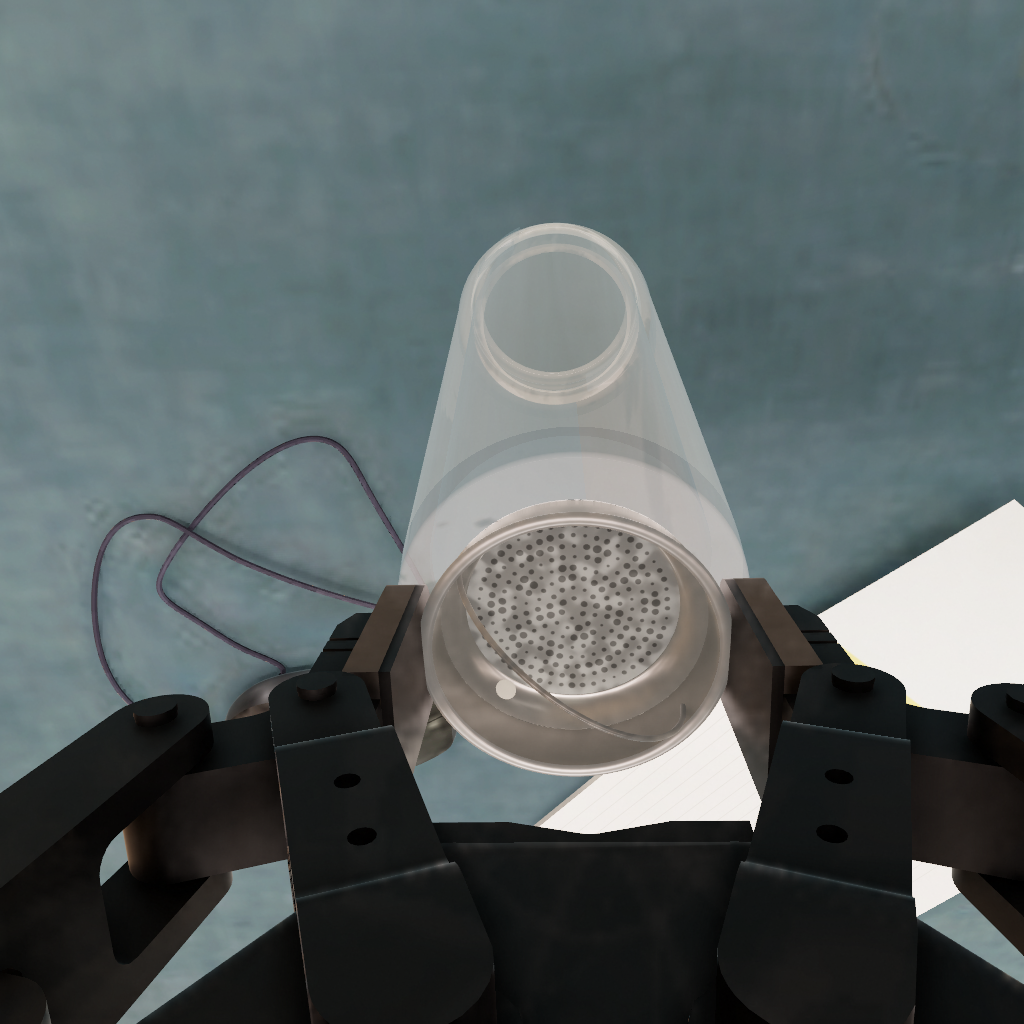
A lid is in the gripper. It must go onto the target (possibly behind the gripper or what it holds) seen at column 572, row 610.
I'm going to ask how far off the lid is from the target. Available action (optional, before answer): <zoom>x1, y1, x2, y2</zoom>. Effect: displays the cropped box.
<zoom>380, 210, 970, 800</zoom>
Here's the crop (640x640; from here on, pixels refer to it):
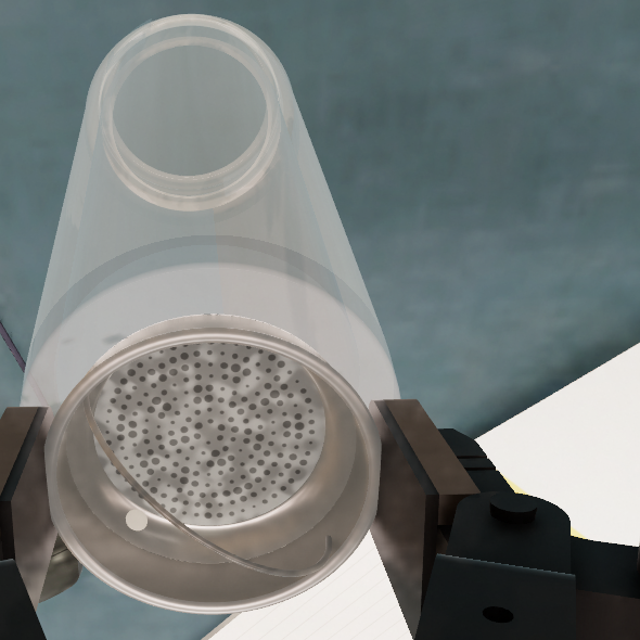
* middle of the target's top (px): (209,434)
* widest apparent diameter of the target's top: 383 px
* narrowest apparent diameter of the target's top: 312 px
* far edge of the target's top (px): (217,576)
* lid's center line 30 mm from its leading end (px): (214,546)
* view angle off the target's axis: 36.4 degrees
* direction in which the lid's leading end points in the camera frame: [0.03, -0.44, 0.90]
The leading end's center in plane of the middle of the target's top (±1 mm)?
no
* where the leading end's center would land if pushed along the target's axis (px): (207,407)
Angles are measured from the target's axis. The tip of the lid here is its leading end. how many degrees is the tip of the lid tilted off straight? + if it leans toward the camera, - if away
-4.3°
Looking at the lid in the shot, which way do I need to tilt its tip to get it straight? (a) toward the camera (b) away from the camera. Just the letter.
a
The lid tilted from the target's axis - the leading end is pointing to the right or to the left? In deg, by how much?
right, 0.3 degrees
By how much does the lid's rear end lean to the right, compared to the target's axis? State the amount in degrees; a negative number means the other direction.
-0.3
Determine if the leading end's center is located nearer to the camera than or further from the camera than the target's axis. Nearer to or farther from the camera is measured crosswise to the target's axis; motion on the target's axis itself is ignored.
nearer
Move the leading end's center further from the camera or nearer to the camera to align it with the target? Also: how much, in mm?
further, 5.8 mm
